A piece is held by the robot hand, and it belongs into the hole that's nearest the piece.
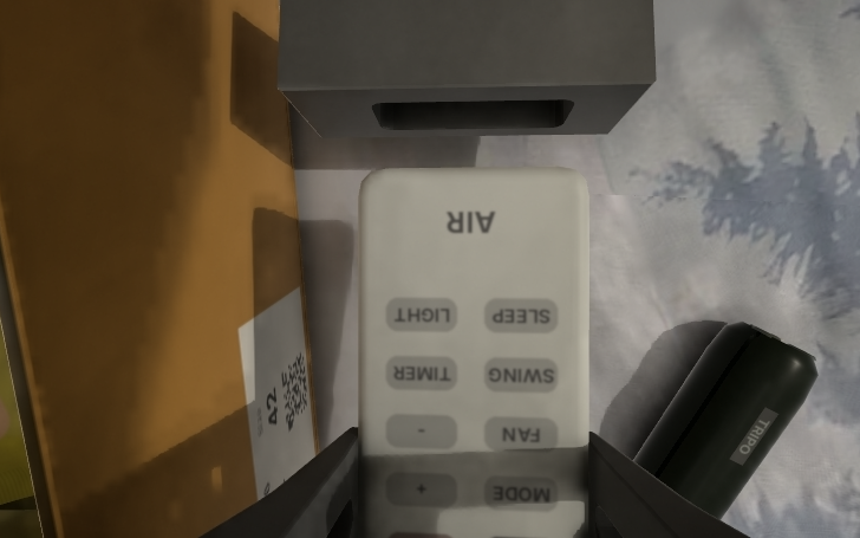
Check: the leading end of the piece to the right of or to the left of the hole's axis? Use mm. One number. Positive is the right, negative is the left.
0

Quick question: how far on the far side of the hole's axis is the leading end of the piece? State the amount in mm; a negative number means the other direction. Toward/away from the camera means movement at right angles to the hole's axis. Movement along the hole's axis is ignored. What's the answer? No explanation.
-15

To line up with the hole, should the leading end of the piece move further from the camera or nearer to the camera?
Further

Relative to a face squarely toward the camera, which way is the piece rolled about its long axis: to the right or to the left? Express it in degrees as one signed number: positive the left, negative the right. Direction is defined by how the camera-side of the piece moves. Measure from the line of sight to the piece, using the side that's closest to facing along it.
0

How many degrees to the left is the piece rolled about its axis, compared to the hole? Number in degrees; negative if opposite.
1

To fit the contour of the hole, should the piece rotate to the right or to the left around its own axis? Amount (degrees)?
1° right

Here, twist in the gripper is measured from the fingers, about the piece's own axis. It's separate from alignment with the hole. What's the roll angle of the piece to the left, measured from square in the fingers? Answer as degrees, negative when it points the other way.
2

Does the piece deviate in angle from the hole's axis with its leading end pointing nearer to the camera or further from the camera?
Nearer

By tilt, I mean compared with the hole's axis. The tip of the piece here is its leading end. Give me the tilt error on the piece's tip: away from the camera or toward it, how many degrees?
Toward the camera, 5°

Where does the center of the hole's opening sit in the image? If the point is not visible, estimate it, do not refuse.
(471, 116)

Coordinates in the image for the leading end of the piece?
(471, 171)

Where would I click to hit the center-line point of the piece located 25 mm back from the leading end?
(471, 287)

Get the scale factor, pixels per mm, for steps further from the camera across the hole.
1.5

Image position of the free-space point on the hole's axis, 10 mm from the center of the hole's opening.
(471, 155)

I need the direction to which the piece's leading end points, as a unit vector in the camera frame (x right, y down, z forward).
[0.00, -1.00, 0.00]

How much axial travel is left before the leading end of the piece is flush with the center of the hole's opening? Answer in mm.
18 mm

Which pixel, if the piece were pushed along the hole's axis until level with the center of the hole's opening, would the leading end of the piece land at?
(471, 89)
